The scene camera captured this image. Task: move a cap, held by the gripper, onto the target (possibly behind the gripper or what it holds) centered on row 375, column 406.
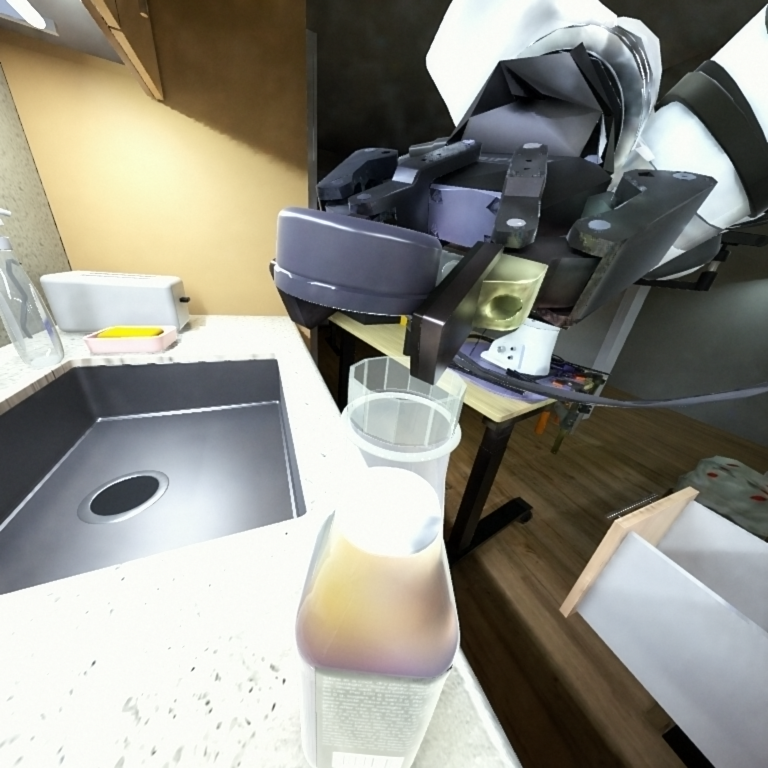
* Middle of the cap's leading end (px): (357, 293)
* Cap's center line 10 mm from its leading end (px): (362, 251)
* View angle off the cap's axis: 80 deg
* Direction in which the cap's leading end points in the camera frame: [-0.17, 0.87, 0.46]
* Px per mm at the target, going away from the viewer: 1.3
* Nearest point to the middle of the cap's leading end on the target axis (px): (417, 299)
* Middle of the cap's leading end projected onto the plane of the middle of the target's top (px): (353, 371)
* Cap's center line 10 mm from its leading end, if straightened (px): (359, 250)

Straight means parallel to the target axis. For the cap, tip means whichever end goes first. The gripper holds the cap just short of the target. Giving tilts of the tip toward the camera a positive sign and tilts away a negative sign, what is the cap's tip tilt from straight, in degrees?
-4°

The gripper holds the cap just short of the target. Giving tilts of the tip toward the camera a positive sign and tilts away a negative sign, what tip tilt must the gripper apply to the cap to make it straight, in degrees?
+4°

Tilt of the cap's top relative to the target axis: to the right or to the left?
Right

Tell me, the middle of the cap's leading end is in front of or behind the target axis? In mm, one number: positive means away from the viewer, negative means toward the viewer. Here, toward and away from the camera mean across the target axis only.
-0.6
